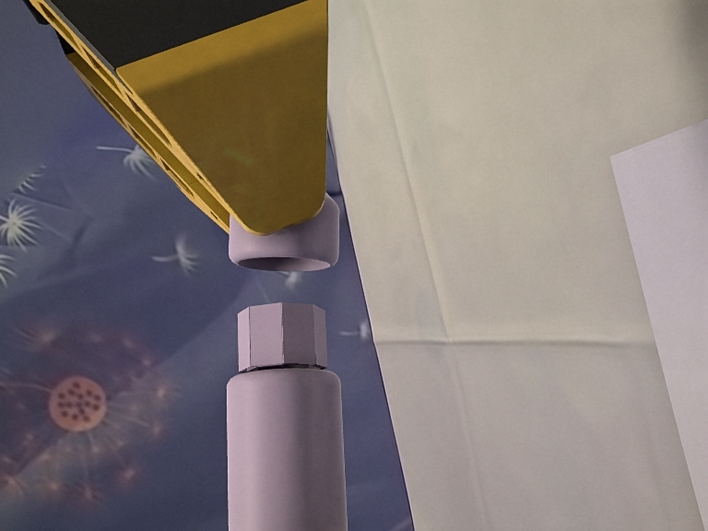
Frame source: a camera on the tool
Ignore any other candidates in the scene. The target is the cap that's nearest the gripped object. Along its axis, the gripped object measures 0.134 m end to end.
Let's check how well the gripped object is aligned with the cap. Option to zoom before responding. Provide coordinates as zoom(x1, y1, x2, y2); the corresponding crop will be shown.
zoom(80, 141, 470, 531)
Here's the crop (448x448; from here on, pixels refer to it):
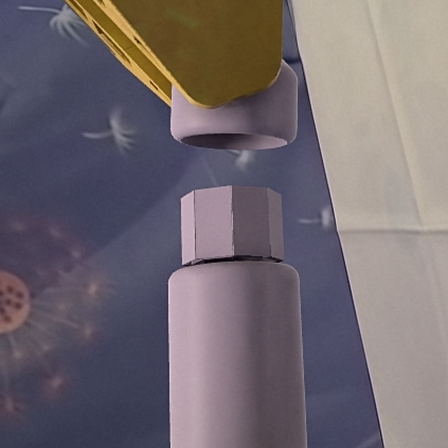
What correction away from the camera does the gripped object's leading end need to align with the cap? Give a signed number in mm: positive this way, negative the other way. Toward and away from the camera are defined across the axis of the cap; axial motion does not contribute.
0.6
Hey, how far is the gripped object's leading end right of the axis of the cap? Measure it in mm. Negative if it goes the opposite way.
-0.3
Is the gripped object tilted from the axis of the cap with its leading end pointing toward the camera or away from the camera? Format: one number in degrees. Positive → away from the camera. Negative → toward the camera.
7
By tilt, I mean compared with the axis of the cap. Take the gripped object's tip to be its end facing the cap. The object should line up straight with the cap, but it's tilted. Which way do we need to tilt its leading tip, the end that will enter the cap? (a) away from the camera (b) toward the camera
b
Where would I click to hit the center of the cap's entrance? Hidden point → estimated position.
[234, 141]
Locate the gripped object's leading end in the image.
[231, 196]
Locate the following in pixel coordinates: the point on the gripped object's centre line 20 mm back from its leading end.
[235, 315]
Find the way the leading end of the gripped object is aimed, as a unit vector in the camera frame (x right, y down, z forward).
[-0.05, -0.96, 0.26]
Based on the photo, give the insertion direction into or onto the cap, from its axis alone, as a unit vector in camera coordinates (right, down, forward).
[0.01, -0.99, 0.15]
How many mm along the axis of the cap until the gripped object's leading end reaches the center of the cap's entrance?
9.5 mm
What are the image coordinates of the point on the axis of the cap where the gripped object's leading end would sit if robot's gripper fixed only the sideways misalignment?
[232, 196]
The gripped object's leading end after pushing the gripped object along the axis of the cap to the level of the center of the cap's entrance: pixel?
[232, 141]
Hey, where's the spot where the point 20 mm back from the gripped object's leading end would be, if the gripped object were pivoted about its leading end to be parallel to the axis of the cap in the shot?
[228, 316]
